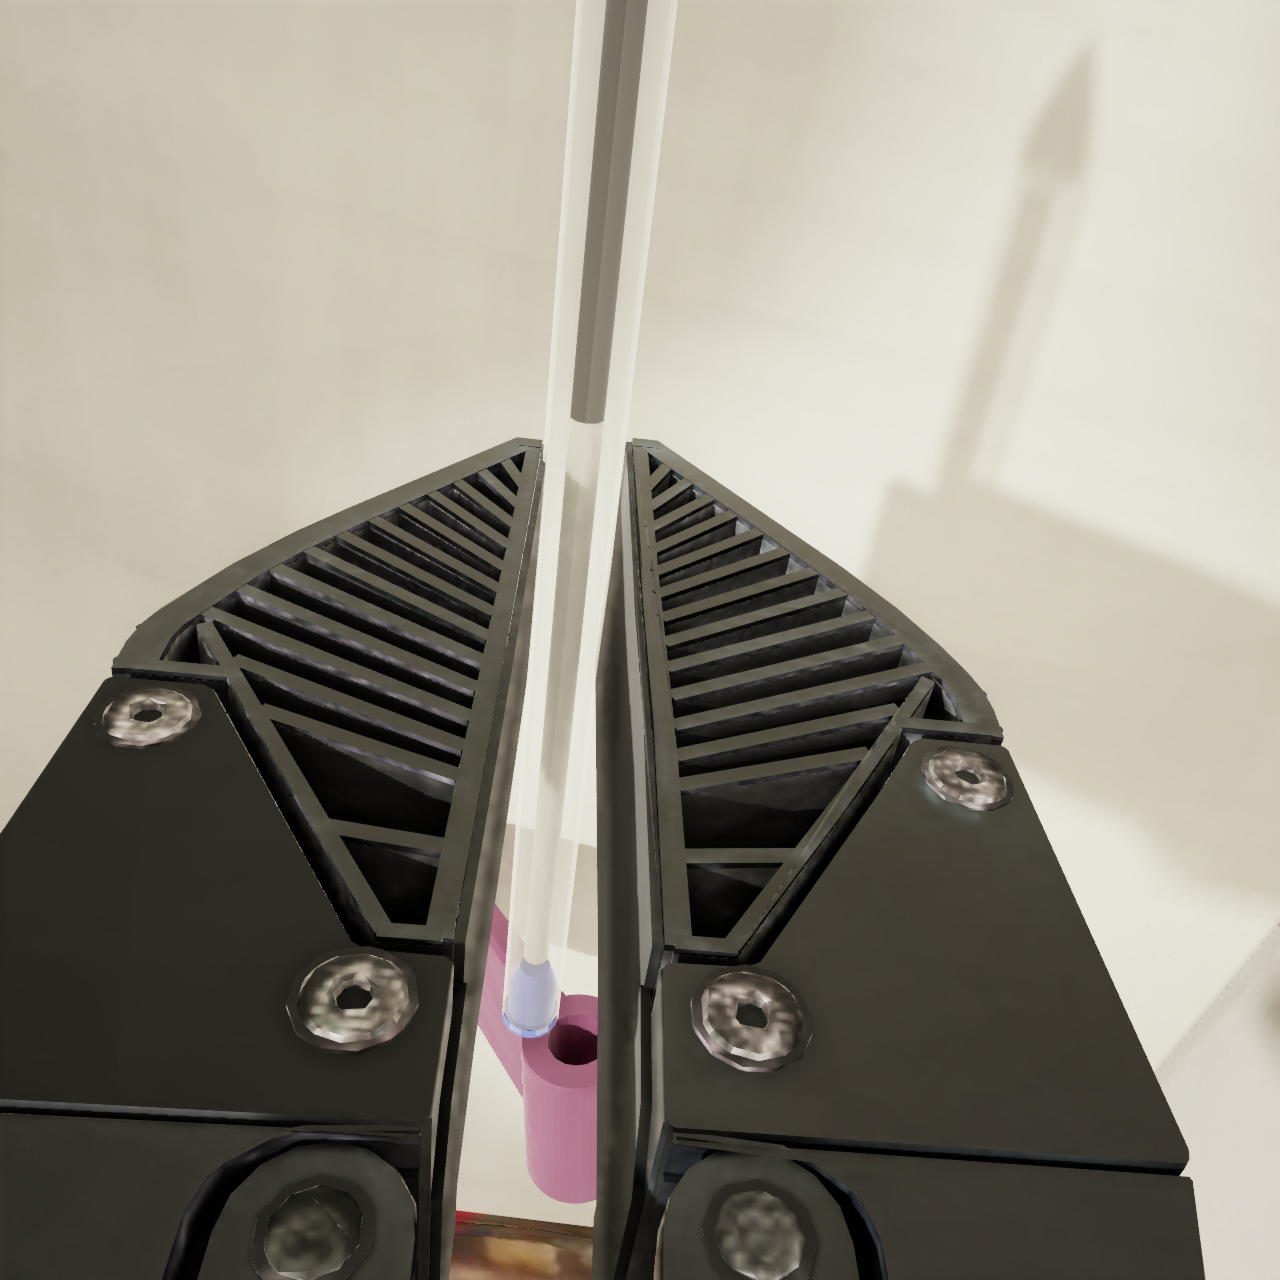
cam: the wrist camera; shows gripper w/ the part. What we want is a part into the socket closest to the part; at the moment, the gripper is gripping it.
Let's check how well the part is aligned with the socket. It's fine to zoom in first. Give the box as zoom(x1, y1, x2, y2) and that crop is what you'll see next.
zoom(280, 820, 730, 1270)
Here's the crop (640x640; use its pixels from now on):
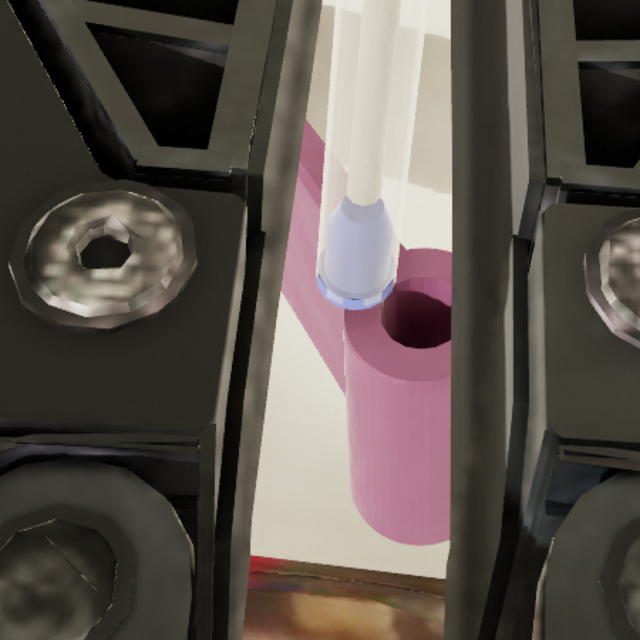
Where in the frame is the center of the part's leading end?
[355, 282]
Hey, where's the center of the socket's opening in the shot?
[422, 311]
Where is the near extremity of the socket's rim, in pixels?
[423, 349]
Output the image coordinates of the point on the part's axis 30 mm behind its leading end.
[376, 57]
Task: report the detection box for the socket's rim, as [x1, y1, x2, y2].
[379, 276, 465, 348]
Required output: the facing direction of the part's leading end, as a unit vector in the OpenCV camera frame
[-0.12, 0.83, 0.55]
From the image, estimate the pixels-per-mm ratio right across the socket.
9.6
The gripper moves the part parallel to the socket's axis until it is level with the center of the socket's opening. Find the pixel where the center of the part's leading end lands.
[358, 370]
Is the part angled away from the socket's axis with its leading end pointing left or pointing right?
Left
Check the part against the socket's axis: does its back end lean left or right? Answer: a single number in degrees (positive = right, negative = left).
4.8
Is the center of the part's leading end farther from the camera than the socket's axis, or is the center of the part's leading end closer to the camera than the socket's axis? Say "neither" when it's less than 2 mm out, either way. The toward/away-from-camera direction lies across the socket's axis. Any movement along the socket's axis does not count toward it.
Closer
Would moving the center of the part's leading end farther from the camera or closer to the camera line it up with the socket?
Farther
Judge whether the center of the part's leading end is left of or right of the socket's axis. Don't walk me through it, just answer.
Left
